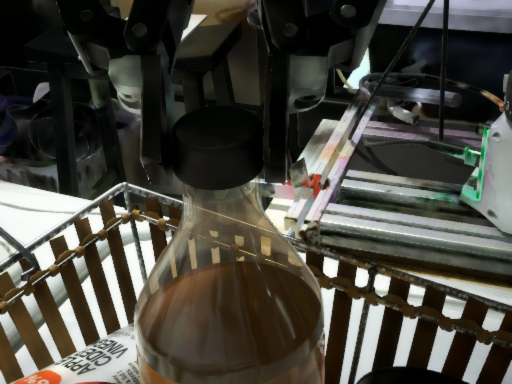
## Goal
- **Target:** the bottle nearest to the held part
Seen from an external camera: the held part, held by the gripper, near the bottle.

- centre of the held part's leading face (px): (218, 163)
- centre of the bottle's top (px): (221, 184)
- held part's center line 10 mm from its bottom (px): (217, 137)
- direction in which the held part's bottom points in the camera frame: [0.02, 0.80, 0.60]
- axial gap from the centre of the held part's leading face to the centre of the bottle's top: 7 mm
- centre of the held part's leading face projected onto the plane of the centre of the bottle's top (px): (220, 183)
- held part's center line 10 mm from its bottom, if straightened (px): (216, 136)
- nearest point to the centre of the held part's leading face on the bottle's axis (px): (219, 164)
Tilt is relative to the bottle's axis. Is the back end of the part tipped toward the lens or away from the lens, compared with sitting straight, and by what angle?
Toward the lens, 5°
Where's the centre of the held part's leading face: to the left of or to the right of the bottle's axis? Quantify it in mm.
0 mm
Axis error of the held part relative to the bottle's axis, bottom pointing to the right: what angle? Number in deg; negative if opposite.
-1
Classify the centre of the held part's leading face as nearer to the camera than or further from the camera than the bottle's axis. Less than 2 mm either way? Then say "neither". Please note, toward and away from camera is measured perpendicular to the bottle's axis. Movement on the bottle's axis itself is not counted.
neither
